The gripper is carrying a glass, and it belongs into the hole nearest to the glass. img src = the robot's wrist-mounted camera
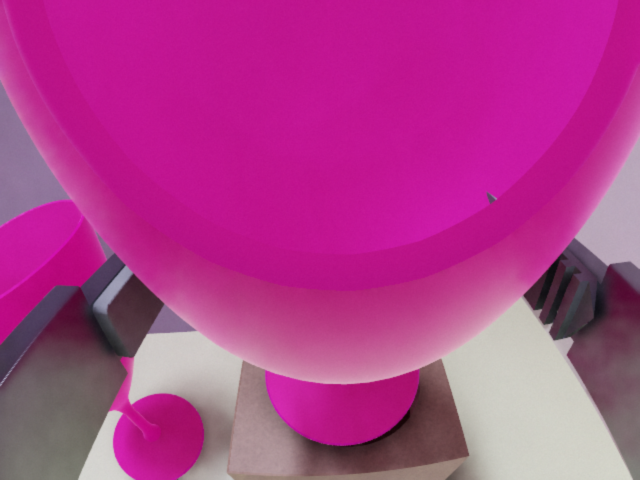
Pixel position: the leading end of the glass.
(342, 369)

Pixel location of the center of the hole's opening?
(348, 380)

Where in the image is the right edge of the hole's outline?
(419, 376)

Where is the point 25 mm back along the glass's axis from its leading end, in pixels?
(342, 352)

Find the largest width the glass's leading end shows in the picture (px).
153

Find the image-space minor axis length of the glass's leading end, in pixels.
142

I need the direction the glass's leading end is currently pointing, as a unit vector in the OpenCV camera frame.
[0.06, 0.65, 0.76]

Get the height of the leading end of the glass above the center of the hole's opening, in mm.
16

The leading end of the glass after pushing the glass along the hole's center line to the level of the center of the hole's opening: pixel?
(342, 385)

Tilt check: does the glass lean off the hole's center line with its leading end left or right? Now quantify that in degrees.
1° left

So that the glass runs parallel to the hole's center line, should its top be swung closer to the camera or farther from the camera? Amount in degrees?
15° farther

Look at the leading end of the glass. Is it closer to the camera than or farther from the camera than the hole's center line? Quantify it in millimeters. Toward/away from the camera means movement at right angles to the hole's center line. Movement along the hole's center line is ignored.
3 mm closer
